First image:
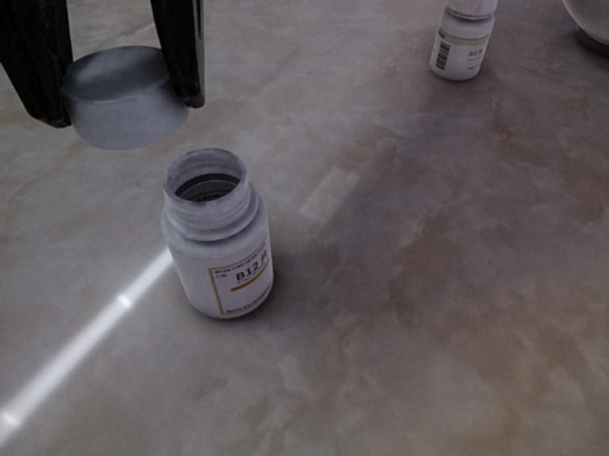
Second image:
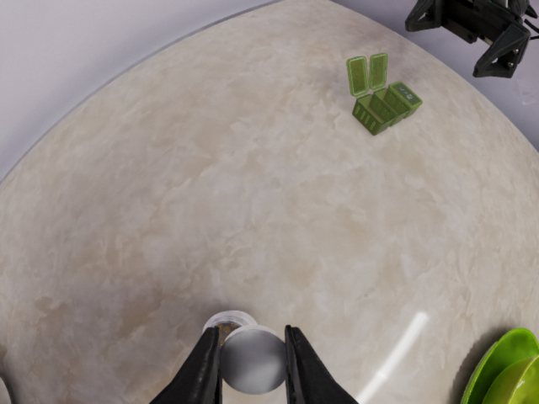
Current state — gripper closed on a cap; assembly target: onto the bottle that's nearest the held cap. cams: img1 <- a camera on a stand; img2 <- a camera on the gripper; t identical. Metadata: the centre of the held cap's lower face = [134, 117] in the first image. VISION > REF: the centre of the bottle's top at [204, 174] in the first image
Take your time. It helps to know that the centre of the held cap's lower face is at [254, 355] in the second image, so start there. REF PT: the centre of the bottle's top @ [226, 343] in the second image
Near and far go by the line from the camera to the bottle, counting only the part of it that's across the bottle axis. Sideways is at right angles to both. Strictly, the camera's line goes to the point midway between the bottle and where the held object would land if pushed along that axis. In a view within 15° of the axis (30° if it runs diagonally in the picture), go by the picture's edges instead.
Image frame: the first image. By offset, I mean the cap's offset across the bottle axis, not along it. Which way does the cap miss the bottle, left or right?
left
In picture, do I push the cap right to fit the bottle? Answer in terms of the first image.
Yes
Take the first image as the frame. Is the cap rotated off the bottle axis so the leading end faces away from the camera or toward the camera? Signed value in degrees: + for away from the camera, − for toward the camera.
-4
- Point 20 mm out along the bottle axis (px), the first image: [191, 117]
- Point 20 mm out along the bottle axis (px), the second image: [221, 349]
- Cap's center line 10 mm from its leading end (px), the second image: [254, 361]
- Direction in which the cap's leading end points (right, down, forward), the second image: [-0.06, 0.34, 0.94]
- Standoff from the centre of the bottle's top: 21 mm
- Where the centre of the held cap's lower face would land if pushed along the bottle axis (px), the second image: [254, 348]
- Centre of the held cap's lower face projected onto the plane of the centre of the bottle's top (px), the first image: [154, 176]
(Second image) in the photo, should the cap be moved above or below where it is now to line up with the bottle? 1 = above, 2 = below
1
